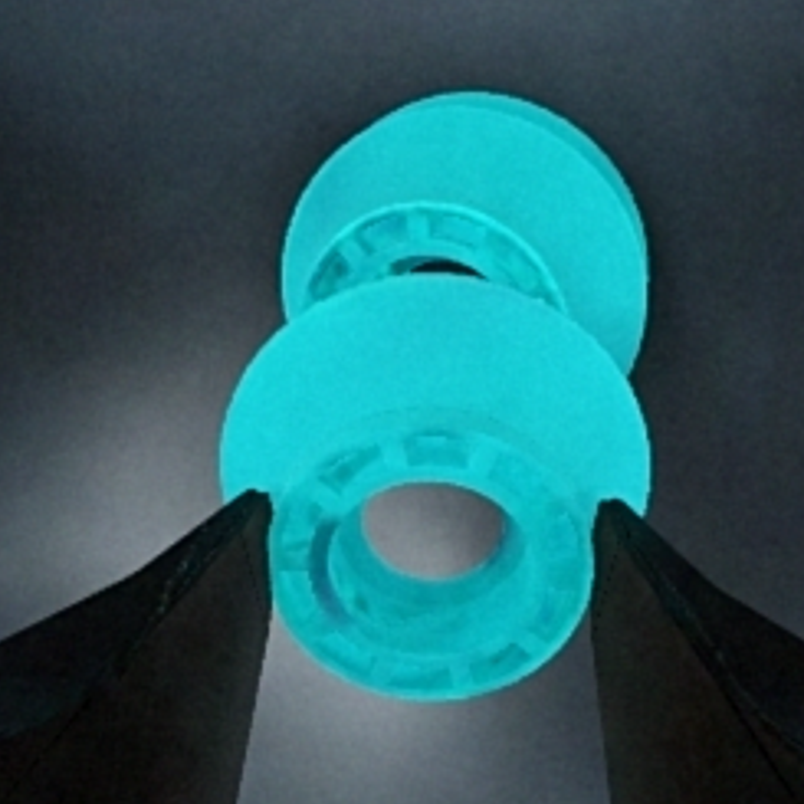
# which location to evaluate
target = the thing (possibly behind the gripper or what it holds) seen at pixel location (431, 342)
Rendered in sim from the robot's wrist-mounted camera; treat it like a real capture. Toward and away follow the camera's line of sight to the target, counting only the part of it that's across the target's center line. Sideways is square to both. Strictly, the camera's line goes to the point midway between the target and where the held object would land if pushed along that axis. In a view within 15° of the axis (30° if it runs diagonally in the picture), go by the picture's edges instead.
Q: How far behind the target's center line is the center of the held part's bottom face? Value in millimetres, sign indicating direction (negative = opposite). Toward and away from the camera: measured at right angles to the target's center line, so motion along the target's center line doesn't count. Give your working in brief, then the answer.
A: Leading end at [436, 477], target at [431, 342]
Gap along the axis ≈ 11.9 mm
Pushed straight on, it lands at [451, 446]
Its miss has a component of 80.8 px away from the viewer
Scale that way ≈ 5.97 px/mm
Offset = 80.8 / 5.97 = 13.5 mm
=> 13.5

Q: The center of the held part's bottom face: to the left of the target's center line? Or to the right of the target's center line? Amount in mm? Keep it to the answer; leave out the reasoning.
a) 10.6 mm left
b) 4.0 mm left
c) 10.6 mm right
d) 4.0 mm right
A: c

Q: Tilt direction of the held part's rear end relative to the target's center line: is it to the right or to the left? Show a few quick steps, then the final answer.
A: Leading end at [436, 477]
20 mm back along its center line: [431, 549]
If it were straight, that would be at [406, 539]
The difference has a component of 27.2 px to the right
At about 7.55 px/mm, that's 27.2 / 7.55 = 3.6 mm
Its rear end leans asin(3.6 / 20) = 10° that way, so its leading end points to the left
=> Right

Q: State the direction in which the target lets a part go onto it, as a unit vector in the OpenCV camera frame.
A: [0.16, -0.41, 0.90]

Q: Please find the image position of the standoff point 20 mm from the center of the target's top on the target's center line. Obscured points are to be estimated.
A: [401, 386]

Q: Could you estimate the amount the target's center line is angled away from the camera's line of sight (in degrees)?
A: 21

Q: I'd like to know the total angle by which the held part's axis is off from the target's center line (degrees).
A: 10
